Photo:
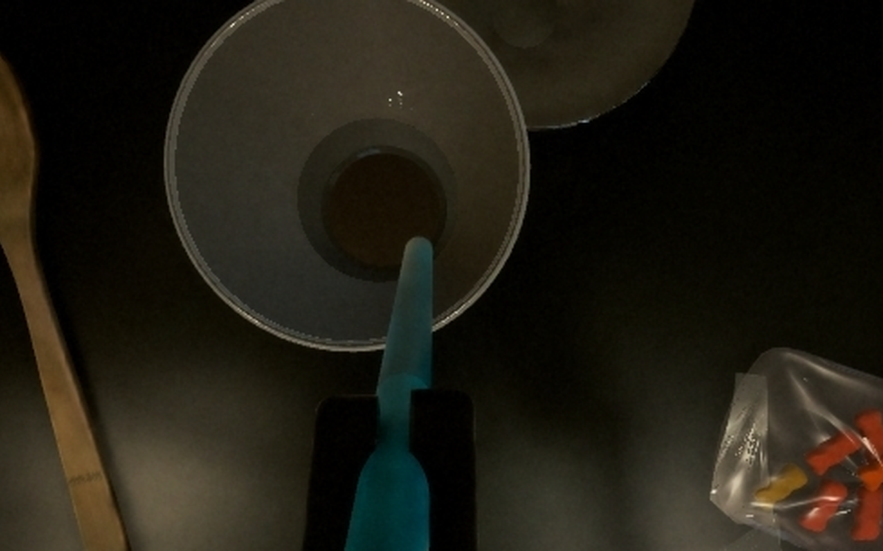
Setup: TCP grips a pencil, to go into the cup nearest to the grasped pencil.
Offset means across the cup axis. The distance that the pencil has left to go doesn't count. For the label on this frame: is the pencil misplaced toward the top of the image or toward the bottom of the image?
Bottom
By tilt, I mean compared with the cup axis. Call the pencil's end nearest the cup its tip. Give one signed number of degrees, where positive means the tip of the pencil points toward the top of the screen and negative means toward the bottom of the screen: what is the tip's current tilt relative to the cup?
10
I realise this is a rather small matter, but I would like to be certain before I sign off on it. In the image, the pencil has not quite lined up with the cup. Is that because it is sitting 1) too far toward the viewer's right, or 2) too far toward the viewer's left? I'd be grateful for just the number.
1
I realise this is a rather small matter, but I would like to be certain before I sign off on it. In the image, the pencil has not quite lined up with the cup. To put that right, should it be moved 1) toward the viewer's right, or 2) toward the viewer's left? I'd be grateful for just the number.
2
